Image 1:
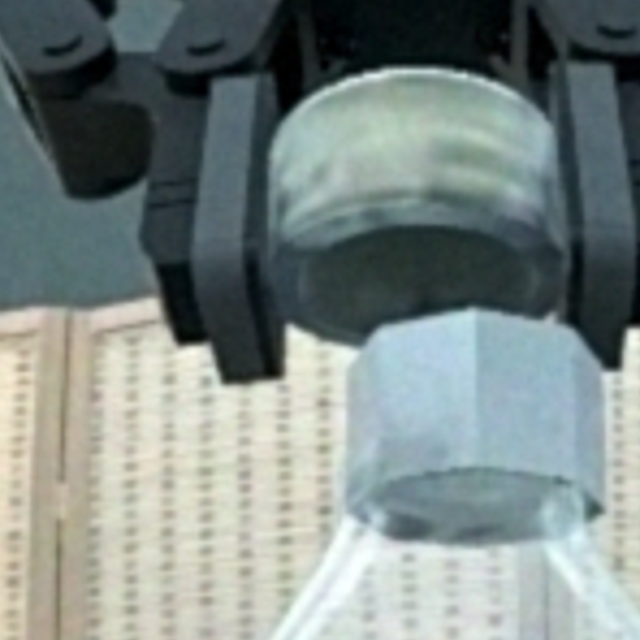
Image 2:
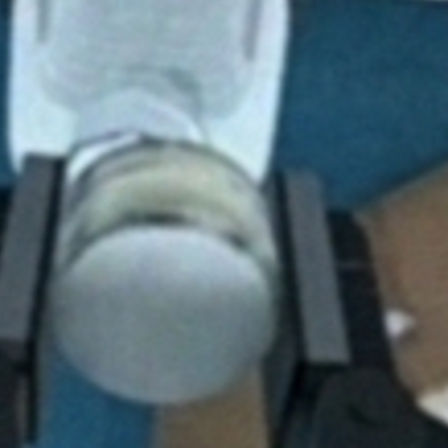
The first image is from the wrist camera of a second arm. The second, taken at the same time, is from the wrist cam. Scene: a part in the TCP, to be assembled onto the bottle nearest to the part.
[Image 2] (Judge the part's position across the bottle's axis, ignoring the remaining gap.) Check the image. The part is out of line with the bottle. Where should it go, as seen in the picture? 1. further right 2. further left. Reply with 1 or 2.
2

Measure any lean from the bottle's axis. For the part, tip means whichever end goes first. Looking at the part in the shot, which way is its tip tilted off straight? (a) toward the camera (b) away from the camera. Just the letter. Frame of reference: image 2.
a

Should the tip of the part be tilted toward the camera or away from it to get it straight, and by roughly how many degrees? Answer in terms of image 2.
Away from the camera, 3.0°

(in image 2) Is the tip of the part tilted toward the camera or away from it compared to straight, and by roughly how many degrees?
Toward the camera, 3.0°
